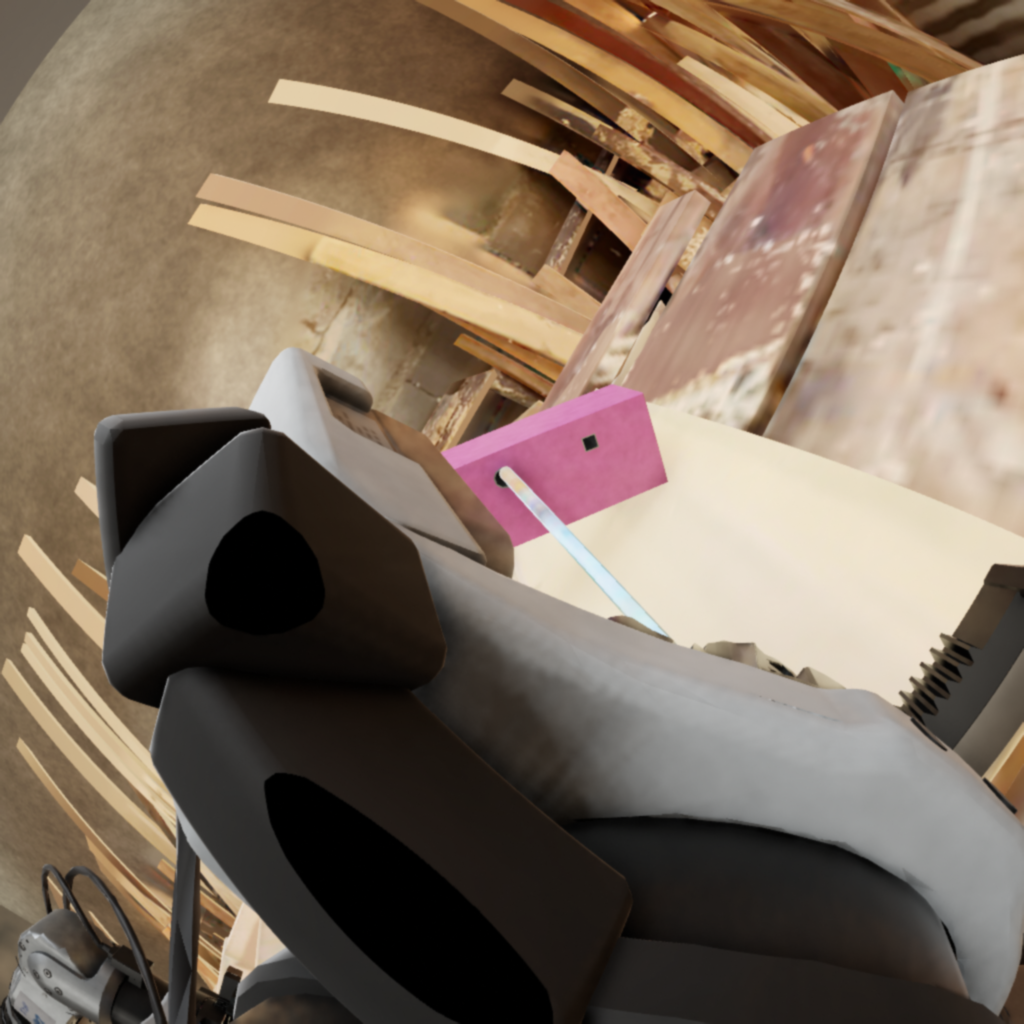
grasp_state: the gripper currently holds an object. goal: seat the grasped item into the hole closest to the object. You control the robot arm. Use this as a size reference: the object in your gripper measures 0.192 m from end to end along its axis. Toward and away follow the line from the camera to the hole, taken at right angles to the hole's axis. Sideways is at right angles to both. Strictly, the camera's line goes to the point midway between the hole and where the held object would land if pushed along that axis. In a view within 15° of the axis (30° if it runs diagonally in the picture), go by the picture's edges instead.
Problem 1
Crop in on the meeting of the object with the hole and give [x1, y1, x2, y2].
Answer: [460, 430, 560, 530]
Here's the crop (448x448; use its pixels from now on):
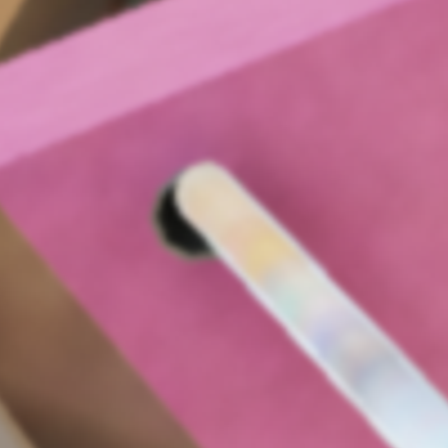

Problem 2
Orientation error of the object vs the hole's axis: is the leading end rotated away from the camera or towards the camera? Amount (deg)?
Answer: Towards, 11 degrees

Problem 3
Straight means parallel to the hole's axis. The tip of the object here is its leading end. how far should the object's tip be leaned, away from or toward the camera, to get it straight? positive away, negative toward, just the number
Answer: +11°

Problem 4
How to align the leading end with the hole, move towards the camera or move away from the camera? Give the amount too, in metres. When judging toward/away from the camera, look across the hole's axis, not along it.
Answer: Away, 0.0034 m

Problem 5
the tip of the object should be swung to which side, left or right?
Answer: right

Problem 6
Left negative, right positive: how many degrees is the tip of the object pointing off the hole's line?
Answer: -6°

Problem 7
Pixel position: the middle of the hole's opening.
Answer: [200, 213]

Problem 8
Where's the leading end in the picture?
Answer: [198, 185]

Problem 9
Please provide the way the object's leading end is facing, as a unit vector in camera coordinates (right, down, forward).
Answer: [-0.34, -0.42, 0.84]

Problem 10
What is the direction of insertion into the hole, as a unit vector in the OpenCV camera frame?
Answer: [-0.17, -0.32, 0.93]

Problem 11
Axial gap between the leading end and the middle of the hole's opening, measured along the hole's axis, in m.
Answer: 0.0015 m

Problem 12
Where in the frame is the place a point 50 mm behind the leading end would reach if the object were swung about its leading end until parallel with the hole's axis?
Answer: [284, 328]

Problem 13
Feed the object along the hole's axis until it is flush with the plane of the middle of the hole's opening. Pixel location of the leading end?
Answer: [196, 182]

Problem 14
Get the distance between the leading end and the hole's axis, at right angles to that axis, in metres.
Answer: 0.0036 m
